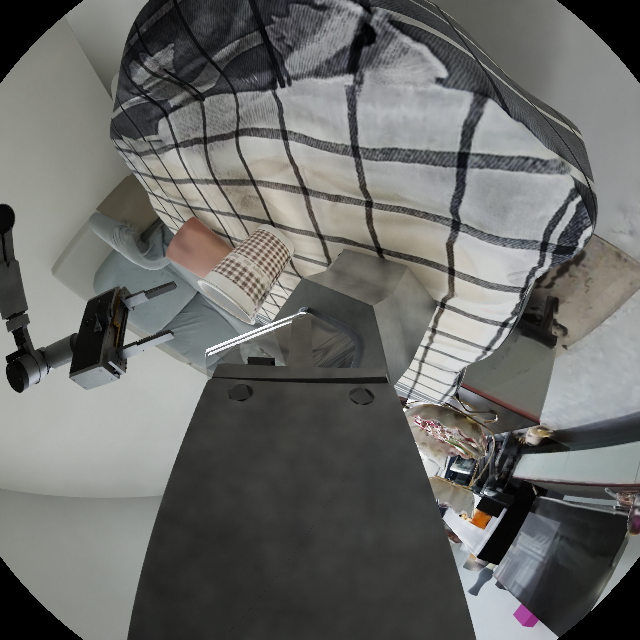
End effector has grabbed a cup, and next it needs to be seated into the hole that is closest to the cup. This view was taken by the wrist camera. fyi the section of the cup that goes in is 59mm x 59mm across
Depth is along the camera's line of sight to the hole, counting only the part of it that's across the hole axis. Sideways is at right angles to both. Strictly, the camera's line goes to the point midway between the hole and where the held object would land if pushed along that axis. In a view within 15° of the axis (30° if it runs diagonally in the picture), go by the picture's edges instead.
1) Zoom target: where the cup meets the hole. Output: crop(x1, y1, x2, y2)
crop(220, 250, 390, 420)
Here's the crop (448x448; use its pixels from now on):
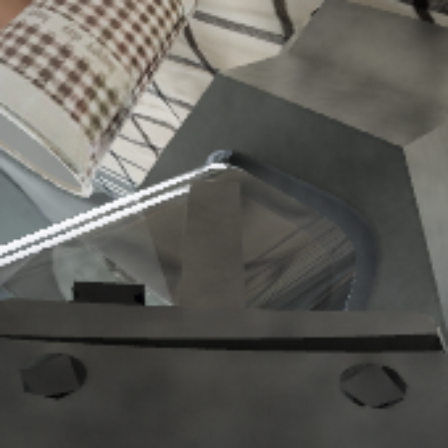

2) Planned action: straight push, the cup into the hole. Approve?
Not yet. Turn the cup 3 degrees counterclockwise, as seen from its tail end. Then push it straight in.

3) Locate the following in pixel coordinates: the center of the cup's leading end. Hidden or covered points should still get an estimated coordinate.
[268, 270]

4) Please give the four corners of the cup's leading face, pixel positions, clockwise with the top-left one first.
[211, 148], [370, 238], [323, 386], [189, 294]

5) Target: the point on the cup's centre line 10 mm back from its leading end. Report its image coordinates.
[246, 284]

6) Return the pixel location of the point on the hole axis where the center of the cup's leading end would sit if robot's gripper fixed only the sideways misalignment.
[270, 272]

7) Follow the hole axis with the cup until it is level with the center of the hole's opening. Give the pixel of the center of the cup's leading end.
[272, 267]
